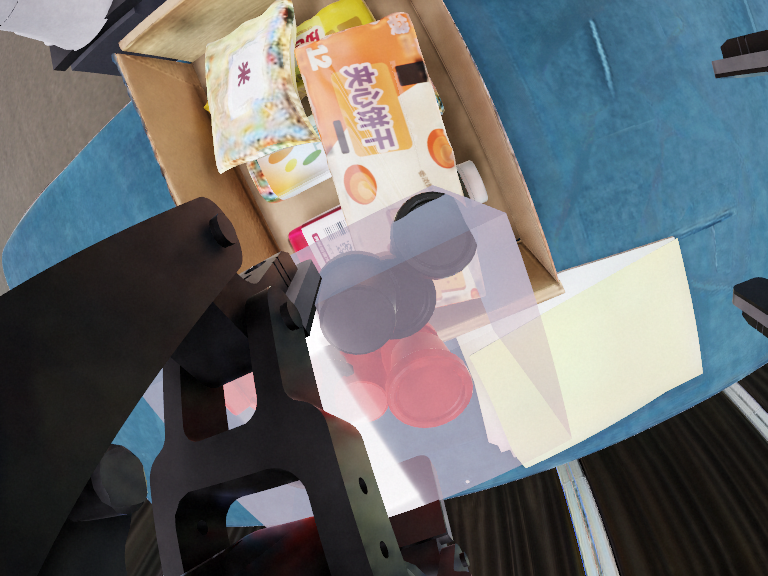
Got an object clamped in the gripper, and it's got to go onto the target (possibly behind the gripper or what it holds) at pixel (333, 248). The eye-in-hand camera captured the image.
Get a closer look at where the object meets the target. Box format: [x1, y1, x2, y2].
[120, 90, 510, 480]
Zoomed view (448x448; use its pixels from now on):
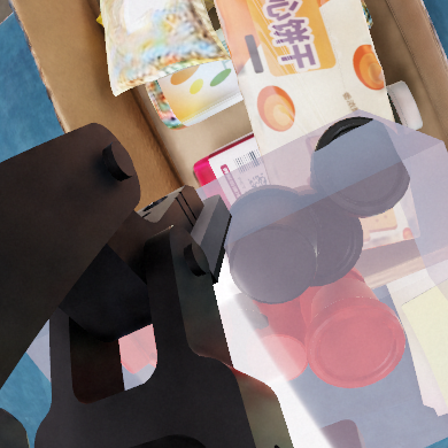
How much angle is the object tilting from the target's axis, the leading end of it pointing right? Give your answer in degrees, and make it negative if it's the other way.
-10
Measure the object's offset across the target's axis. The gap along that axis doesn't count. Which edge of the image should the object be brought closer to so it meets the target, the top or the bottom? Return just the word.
bottom
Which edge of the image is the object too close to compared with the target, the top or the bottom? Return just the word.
top
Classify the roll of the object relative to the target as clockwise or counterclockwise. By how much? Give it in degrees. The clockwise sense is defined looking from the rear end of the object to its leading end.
1° counterclockwise
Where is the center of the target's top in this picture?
(244,182)
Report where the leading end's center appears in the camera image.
(277,255)
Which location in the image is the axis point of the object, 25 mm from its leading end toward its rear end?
(279,282)
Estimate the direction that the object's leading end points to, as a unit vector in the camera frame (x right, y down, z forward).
[-0.07, -0.33, 0.94]
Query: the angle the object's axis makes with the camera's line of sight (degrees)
23
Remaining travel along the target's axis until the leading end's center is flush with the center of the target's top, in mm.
Can't tell exactly from this far: about 142 to 177 mm. A closer look would settle it.
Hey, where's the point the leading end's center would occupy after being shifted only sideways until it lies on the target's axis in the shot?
(161,272)
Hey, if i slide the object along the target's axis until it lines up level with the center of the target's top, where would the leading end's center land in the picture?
(312,168)
